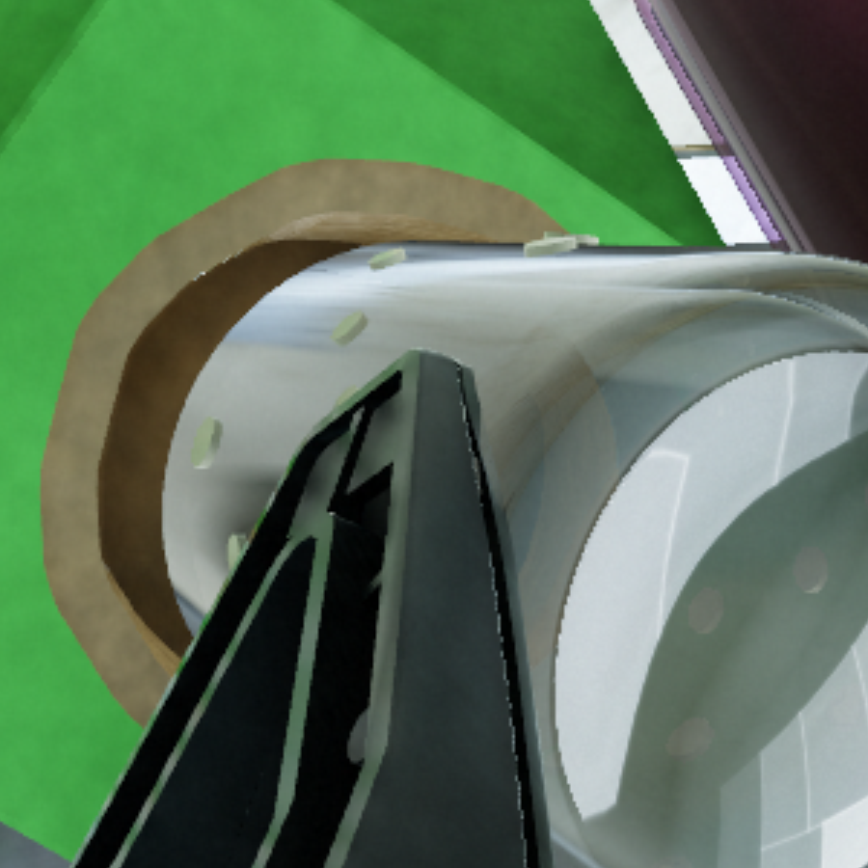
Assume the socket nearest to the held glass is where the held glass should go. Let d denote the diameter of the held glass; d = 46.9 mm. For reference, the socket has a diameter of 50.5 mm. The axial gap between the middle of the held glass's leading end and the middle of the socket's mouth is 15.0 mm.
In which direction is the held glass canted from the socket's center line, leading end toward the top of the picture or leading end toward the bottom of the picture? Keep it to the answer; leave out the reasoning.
up

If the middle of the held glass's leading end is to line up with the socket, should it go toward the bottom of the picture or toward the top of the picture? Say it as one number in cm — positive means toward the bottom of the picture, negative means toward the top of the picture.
0.00

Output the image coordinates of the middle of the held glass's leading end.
(405, 494)

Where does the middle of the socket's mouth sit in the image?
(377, 485)

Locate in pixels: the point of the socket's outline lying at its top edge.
(377, 209)

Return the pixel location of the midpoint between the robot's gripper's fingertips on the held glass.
(697, 571)

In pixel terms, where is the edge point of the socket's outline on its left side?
(92, 489)

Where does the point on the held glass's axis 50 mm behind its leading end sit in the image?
(713, 613)

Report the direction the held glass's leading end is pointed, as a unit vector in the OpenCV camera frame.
[-0.47, -0.10, 0.88]

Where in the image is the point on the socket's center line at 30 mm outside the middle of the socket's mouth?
(439, 504)

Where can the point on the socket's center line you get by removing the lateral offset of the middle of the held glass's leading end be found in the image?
(405, 494)

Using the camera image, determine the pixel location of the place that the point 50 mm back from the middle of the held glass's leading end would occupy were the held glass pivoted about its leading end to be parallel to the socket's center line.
(547, 538)

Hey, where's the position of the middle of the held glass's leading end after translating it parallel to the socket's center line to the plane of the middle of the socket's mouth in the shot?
(377, 485)
